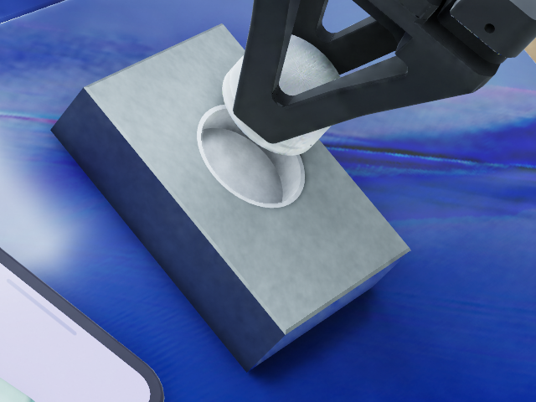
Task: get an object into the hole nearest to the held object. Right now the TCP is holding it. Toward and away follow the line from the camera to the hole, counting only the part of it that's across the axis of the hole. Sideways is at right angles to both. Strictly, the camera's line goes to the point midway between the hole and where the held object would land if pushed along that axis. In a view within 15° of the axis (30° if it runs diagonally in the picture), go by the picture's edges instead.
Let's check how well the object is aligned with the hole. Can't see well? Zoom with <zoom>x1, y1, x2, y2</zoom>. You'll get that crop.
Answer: <zoom>130, 0, 430, 300</zoom>
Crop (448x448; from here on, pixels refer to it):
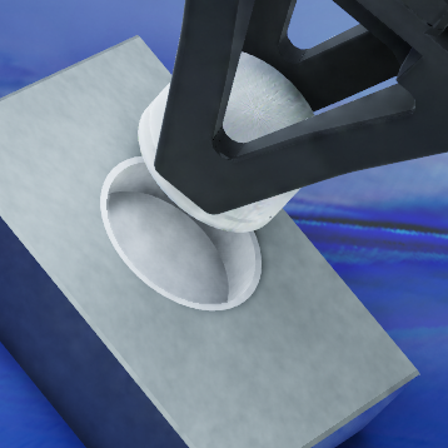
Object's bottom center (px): (209,163)
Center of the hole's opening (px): (181,232)
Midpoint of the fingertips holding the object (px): (213,146)
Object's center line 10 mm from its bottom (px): (238,131)
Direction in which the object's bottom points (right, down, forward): [-0.54, 0.55, 0.64]
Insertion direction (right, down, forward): [-0.51, 0.55, 0.66]
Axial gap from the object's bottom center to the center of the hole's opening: 4.9 mm
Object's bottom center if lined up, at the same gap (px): (195,216)
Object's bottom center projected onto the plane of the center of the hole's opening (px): (195,178)
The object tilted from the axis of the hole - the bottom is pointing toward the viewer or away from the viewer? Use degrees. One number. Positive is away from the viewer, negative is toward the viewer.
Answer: -1
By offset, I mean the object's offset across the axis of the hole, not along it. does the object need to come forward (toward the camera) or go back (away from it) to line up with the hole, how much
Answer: forward, 14.0 mm
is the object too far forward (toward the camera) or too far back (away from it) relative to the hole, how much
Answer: too far back, 14.0 mm
